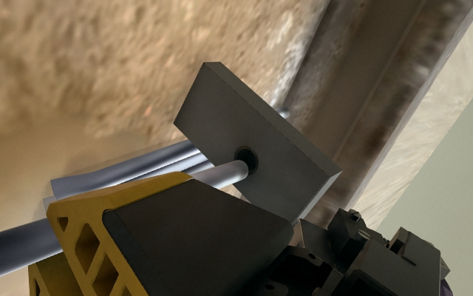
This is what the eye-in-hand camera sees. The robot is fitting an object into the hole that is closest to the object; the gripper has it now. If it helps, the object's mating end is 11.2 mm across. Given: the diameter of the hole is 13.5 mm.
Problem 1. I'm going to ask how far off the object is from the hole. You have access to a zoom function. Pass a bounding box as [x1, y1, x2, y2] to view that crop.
[170, 110, 270, 210]
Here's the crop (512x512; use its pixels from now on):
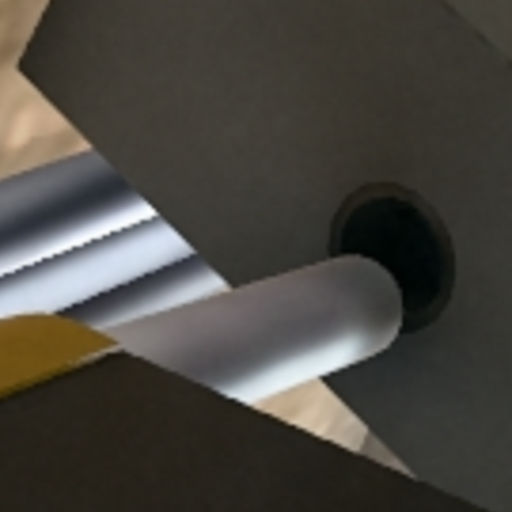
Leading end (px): x=356, y=306
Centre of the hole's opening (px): x=390, y=257
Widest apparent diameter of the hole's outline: 127 px
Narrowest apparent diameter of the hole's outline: 100 px
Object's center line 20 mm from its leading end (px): x=266, y=337
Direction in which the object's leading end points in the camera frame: [0.46, -0.11, 0.88]
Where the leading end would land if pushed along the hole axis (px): x=361, y=304
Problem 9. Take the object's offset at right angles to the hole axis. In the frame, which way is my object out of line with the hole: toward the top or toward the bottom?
bottom
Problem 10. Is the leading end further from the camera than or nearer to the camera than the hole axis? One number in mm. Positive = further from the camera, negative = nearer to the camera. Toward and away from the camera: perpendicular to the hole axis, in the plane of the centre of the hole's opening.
+5.9
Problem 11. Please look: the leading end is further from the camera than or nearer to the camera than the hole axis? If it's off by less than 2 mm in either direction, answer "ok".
Further
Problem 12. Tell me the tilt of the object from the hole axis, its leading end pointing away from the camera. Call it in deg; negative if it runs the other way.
+9.5
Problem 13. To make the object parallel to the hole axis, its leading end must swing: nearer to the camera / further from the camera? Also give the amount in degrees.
9.5° nearer
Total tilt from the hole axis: 9.5°
